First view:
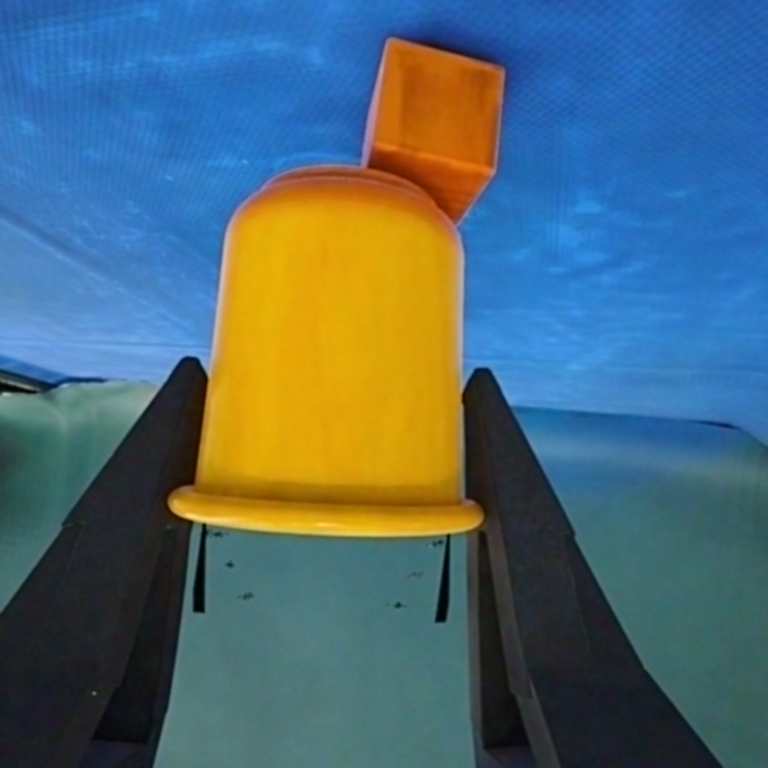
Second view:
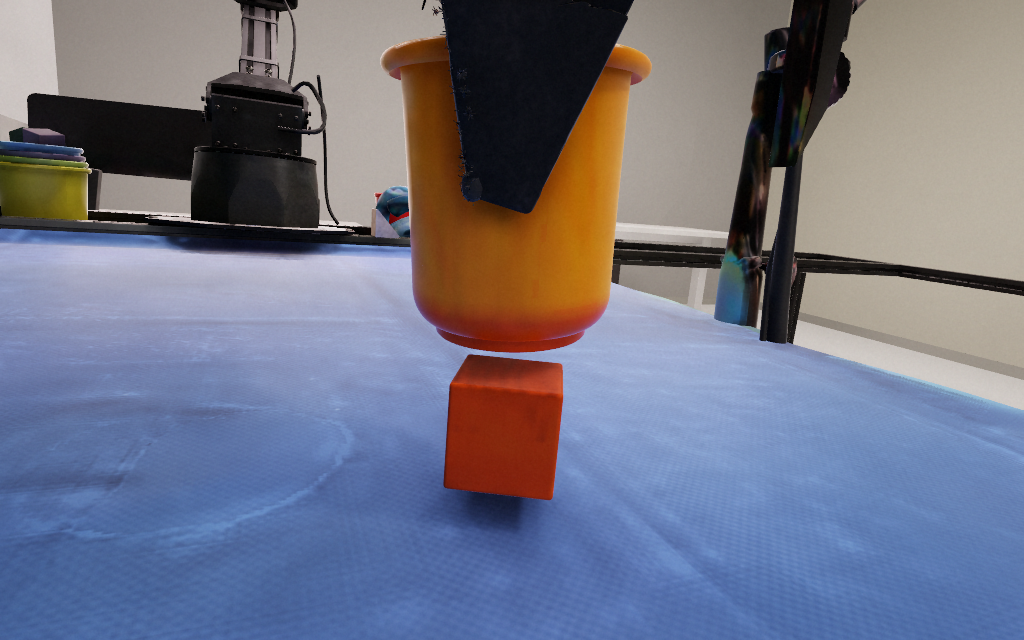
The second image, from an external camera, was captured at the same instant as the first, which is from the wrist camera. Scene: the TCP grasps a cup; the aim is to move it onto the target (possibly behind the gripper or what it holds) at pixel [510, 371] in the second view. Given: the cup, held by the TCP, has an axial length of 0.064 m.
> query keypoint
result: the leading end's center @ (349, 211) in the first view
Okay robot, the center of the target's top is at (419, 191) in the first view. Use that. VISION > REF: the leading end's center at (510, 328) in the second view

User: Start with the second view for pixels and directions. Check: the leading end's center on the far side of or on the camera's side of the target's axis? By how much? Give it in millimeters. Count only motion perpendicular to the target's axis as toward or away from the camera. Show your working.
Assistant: The second view: leading end at (510, 328), target at (510, 371)
The first view: leading end at (349, 211), target at (419, 191)
Let g be the gap along the axis, d the offset away from the second view's camera, and s the offset to the right in the second view
s ≈ -1.0 mm
In the second view it looks 11.0 mm out along the axis: 0.96 g + 0.29 d = 11.0
In the first view it looks -14.6 mm across the axis (right is positive): -0.99 d + 0.13 s = -14.6
Solving: g = 7.0 mm, d = 14.6 mm
Answer: far side, 14.6 mm
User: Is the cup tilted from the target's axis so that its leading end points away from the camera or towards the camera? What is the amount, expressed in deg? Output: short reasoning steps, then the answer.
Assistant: If it were straight, the cup would be seen about 77° from end-on
It's seen about 73° from end-on
Its tail end leans 77 - 73 = 4° towards the camera, so its leading end points away from the camera
Answer: away, 4 degrees
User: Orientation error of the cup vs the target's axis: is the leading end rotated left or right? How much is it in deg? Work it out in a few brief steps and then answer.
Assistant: Leading end at (510, 328)
20 mm back along its center line: (512, 251)
If it were straight, that would be at (517, 250)
The difference has a component of 4.8 px left
At about 4.02 px/mm, that's 4.8 / 4.02 = 1.2 mm
Its tail end leans asin(1.2 / 20) = 3° that way, so its leading end points right
Answer: right, 3 degrees
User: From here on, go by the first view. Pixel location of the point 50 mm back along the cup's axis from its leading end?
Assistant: (333, 445)
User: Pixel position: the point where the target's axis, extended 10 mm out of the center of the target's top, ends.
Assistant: (414, 233)
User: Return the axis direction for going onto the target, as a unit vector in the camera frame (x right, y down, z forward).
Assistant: [0.12, -0.97, 0.20]
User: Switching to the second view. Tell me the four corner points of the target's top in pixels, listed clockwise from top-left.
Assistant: (466, 352), (563, 362), (564, 395), (447, 383)
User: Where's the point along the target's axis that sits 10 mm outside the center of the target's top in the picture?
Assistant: (514, 330)
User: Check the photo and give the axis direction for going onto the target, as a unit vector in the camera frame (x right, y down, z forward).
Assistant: [-0.08, 0.98, 0.20]
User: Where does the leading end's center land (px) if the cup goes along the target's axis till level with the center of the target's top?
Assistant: (508, 355)
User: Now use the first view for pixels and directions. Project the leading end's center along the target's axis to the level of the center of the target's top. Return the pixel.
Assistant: (353, 181)
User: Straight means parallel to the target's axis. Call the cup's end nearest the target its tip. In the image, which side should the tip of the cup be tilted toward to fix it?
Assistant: Right
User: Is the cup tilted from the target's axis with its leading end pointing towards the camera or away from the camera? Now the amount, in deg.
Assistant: towards, 4 degrees
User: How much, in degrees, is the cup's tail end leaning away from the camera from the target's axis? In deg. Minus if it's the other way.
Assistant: 4
